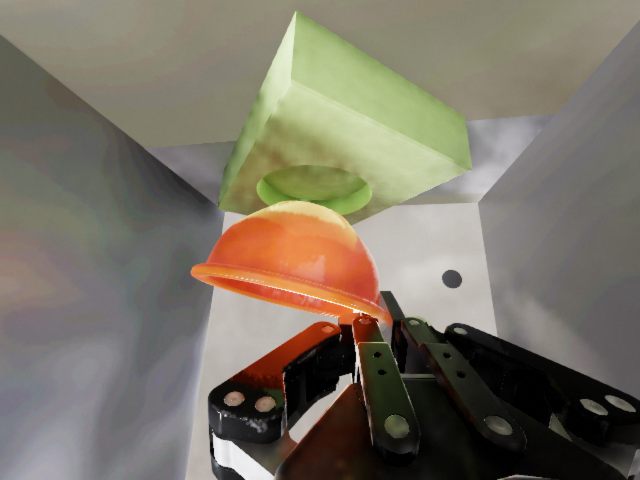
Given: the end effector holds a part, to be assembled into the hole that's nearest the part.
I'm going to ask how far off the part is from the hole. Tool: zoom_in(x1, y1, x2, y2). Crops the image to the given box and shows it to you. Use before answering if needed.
zoom_in(180, 40, 470, 330)
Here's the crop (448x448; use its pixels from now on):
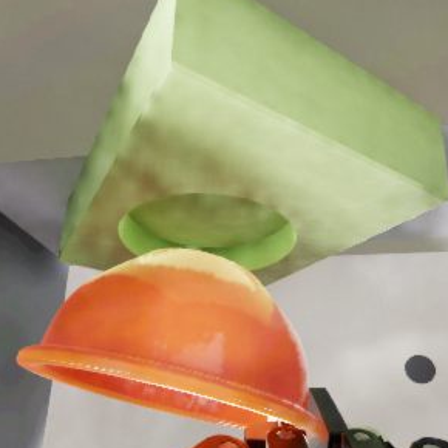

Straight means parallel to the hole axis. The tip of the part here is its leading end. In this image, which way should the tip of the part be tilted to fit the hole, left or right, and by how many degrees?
Left, 11 degrees

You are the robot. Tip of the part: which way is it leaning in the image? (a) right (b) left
a

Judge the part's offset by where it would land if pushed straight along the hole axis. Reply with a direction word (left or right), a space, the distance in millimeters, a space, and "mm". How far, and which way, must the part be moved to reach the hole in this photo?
right 1.7 mm

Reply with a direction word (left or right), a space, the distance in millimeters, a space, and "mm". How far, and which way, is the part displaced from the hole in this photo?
left 1.7 mm

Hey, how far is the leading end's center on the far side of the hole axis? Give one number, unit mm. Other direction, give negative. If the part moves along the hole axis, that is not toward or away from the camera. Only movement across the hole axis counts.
-15.3

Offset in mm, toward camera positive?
15.3 mm
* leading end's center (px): (202, 277)
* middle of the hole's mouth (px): (207, 241)
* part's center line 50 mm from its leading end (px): (170, 398)
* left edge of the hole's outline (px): (119, 237)
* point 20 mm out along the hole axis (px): (205, 282)
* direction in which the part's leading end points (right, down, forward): [0.22, -0.92, 0.32]
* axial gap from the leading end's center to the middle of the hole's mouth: 23.6 mm
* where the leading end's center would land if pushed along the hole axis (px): (204, 225)
